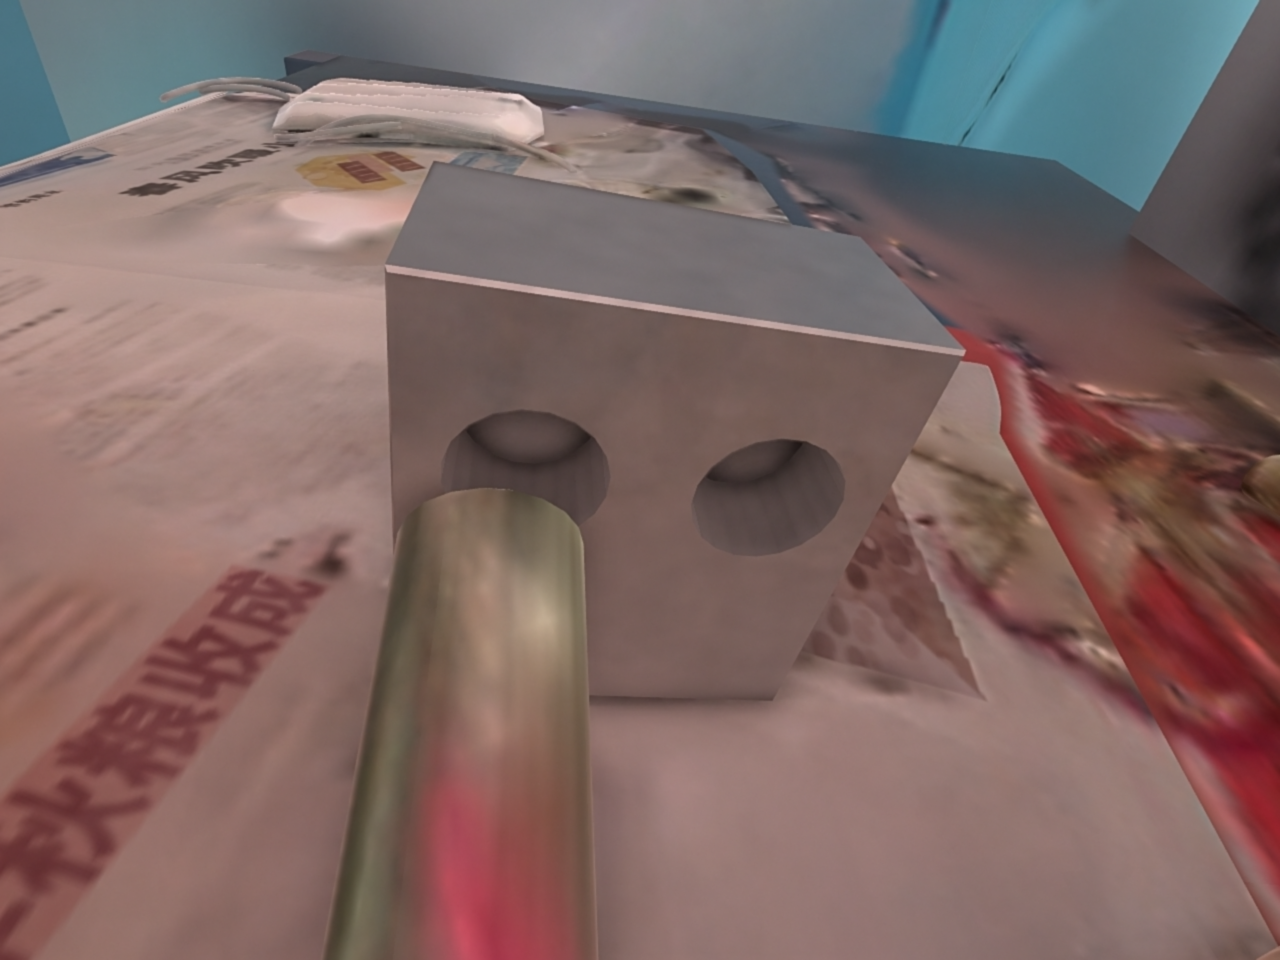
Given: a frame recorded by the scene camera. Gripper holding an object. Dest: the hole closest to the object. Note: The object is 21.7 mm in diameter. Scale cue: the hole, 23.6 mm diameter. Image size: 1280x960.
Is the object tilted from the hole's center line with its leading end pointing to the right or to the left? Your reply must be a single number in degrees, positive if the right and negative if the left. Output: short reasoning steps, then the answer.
Leading end at [492, 543]
30 mm back along its center line: [474, 804]
If it were straight, that would be at [469, 784]
The difference has a component of 5.6 px to the right
At about 11.33 px/mm, that's 5.6 / 11.33 = 0.5 mm
Its rear end leans asin(0.5 / 30) = 1° that way, so its leading end points to the left
Final answer: -1
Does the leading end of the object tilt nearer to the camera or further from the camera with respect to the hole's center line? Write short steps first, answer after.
Leading end at [492, 543]
30 mm back along its center line: [474, 804]
If it were straight, that would be at [469, 784]
The difference has a component of 24.9 px further from the camera
At about 5.39 px/mm, that's 24.9 / 5.39 = 4.6 mm
Its rear end leans asin(4.6 / 30) = 9° that way, so its leading end points nearer to the camera
Final answer: Nearer
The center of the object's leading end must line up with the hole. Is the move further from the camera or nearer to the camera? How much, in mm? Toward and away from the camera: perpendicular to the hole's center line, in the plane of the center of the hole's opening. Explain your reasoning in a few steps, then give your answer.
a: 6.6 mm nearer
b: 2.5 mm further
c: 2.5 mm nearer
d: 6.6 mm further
Leading end at [492, 543], hole at [526, 479]
Gap along the axis ≈ 15.7 mm
Pushed straight in, it lands at [500, 463]
Its miss has a component of 13.9 px nearer to the camera
Scale that way ≈ 5.54 px/mm
Offset = 13.9 / 5.54 = 2.5 mm
Final answer: b
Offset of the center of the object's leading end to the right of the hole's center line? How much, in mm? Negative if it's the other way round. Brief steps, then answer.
Leading end at [492, 543], hole at [526, 479]
Gap along the axis ≈ 15.7 mm
Pushed straight in, it lands at [500, 463]
Its miss has a component of 27.7 px to the left
Scale that way ≈ 7.24 px/mm
Offset = 27.7 / 7.24 = 3.8 mm
Final answer: -3.8
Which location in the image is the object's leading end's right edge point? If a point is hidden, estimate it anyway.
[582, 547]
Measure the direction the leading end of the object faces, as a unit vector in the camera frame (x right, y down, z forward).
[-0.09, -0.75, 0.66]
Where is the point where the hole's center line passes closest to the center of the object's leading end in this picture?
[523, 559]
